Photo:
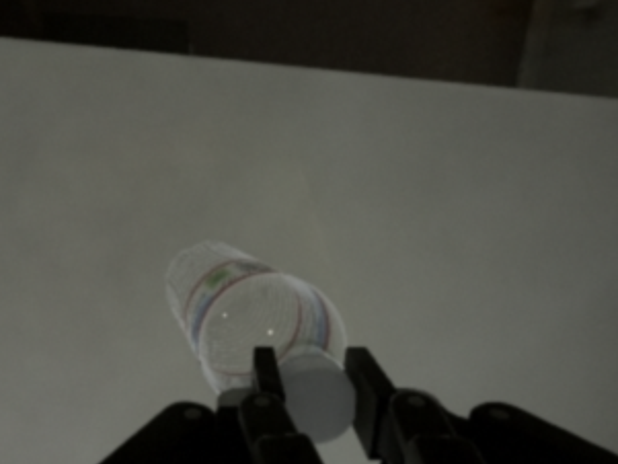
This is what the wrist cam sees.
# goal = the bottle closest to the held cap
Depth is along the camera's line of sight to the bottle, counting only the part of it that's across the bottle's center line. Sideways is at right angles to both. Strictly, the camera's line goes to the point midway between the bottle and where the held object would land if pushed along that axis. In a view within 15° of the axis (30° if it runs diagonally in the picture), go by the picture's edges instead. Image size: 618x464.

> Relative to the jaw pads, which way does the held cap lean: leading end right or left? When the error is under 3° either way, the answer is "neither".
neither
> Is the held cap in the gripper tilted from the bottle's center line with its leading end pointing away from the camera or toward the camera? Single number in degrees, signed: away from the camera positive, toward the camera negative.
11
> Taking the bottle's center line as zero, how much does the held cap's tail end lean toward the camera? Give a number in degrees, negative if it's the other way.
11
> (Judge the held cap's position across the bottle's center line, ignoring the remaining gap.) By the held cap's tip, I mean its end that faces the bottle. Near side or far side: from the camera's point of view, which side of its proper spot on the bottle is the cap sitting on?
Near side
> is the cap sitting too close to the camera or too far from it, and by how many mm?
too close to the camera, 1 mm
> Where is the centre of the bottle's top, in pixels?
(302, 376)
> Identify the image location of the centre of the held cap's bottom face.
(307, 391)
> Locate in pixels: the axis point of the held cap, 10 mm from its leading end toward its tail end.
(313, 402)
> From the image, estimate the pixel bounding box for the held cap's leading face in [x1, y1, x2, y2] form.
[267, 353, 347, 427]
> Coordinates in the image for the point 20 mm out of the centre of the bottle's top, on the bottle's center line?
(325, 398)
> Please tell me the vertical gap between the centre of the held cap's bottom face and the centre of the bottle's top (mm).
12 mm
